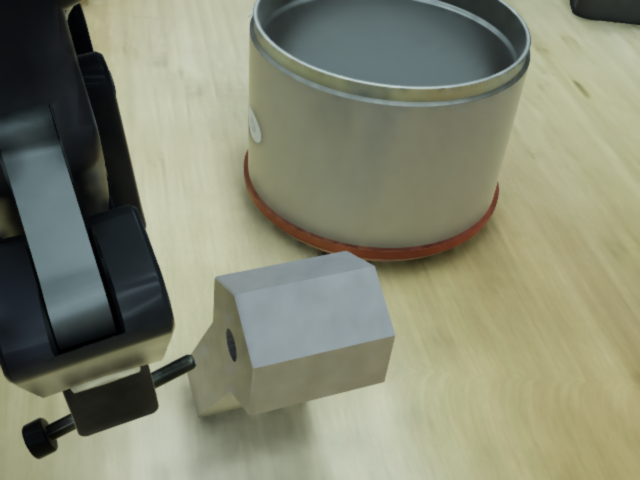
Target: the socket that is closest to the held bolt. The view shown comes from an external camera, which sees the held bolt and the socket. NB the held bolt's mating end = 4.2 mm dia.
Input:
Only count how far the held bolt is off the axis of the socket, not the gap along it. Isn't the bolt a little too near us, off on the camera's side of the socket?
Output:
Yes
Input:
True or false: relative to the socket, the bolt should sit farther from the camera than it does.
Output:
True
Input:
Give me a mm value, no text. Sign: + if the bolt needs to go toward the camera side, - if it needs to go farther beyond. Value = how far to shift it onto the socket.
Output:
-3.2
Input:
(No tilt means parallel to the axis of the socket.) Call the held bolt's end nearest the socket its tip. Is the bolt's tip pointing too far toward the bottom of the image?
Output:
No
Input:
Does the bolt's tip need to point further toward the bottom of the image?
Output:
Yes
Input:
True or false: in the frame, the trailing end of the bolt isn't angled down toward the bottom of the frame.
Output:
False
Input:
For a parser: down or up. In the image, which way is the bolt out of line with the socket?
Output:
down
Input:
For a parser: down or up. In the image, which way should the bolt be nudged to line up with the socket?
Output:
up
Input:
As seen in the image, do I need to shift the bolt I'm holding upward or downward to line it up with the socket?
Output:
upward
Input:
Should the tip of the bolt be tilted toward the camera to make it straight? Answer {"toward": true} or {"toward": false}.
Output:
{"toward": false}
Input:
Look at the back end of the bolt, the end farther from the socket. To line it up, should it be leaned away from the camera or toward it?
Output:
Toward it
